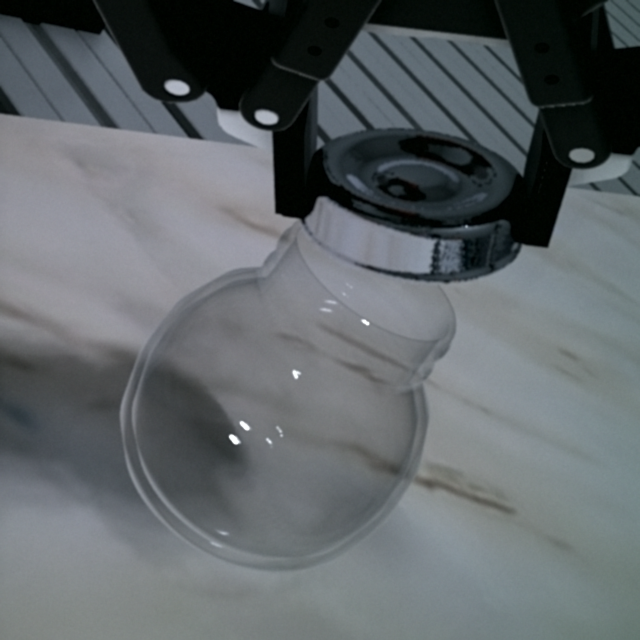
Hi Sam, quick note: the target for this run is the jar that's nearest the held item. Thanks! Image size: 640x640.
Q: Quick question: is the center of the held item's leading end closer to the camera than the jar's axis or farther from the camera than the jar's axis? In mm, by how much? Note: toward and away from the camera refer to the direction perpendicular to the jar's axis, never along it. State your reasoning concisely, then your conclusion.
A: Lower end at (410, 227), jar at (375, 277)
Gap along the axis ≈ 15.9 mm
Pushed straight on, it lands at (375, 277)
Its miss has a component of 0.1 px closer to the camera
Scale that way ≈ 1.73 px/mm
Offset = 0.1 / 1.73 = 0.1 mm
=> 0.1 mm closer

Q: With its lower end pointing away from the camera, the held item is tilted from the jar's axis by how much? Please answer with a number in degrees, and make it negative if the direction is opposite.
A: +9

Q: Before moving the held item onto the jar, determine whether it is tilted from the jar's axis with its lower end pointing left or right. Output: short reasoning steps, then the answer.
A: Lower end at (410, 227)
10 mm back along its center line: (416, 189)
If it were straight, that would be at (434, 194)
The difference has a component of 17.5 px left
At about 4.32 px/mm, that's 17.5 / 4.32 = 4.1 mm
Its rear end leans asin(4.1 / 10) = 24° that way, so its lower end points right
=> right

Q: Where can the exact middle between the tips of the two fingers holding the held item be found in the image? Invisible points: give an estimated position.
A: (413, 205)

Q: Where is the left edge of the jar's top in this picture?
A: (294, 219)

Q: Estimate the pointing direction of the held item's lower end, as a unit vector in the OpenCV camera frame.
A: [-0.09, 0.84, 0.54]

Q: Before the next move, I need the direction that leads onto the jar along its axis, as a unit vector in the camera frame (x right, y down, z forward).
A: [-0.51, 0.73, 0.46]
